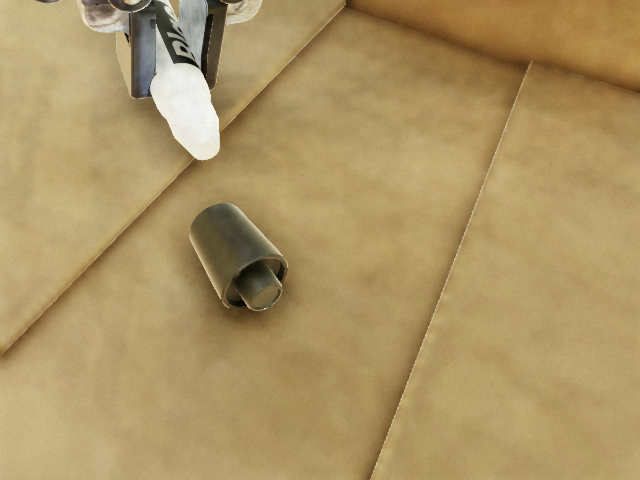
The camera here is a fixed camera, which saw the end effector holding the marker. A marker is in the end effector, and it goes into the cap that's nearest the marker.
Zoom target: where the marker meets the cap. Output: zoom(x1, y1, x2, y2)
zoom(90, 20, 390, 320)
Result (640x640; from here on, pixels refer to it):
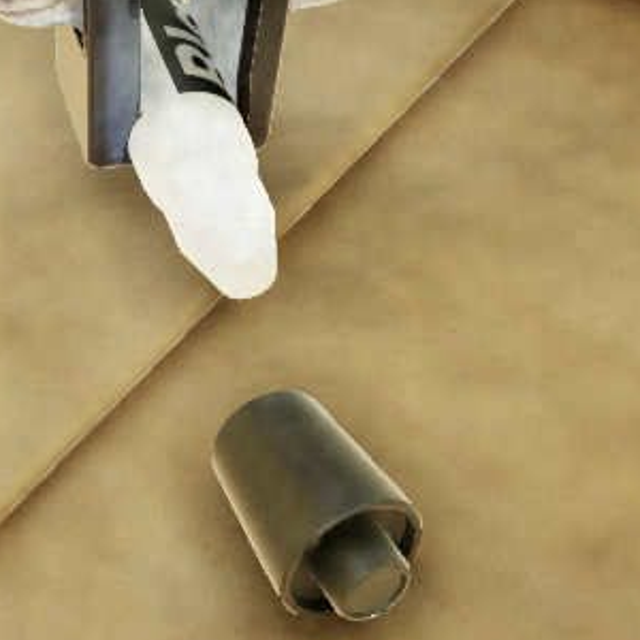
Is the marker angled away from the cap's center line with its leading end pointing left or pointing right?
left
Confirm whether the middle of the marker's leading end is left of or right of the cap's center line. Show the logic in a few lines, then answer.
Leading end at (248, 279), cap at (266, 437)
Gap along the axis ≈ 26.1 mm
Pushed straight in, it lands at (340, 398)
Its miss has a component of 82.8 px right
Scale that way ≈ 7.92 px/mm
Offset = 82.8 / 7.92 = 10.5 mm
So: right
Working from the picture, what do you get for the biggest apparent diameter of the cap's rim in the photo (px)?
117
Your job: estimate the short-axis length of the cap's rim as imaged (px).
72
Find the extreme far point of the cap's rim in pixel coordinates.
(288, 464)
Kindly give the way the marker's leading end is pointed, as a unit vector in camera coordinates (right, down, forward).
[0.41, 0.79, -0.45]
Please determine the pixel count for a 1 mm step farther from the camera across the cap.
5.0
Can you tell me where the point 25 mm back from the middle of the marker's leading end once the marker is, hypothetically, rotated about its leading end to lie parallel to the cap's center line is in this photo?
(172, 180)
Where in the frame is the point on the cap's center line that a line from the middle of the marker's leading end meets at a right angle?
(178, 312)
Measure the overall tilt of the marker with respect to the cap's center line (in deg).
12
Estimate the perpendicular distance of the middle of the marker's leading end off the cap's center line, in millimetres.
10.8
